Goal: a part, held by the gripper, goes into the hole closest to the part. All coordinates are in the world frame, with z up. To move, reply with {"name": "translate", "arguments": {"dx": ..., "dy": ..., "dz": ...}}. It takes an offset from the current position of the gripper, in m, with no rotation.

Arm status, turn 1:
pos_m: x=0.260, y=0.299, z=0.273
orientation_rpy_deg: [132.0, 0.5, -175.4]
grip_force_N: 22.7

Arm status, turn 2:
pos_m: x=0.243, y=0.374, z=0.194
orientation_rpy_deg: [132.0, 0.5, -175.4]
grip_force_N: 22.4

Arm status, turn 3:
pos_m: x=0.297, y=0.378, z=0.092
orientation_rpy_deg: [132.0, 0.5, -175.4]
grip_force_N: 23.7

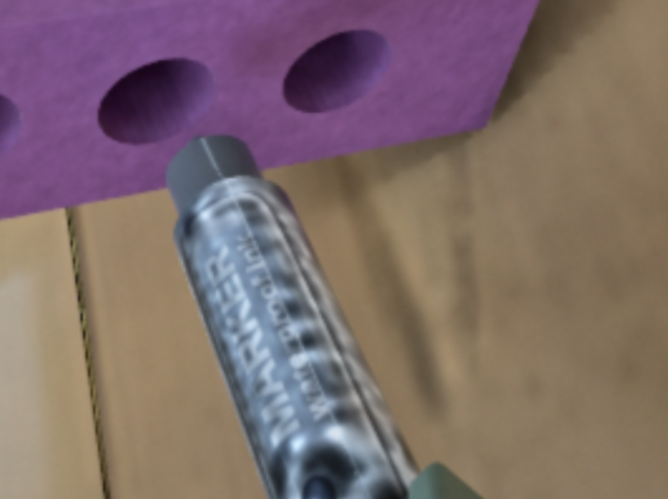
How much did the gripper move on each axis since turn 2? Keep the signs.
x=0.054, y=0.004, z=-0.102

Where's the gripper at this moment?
x=0.297, y=0.378, z=0.092
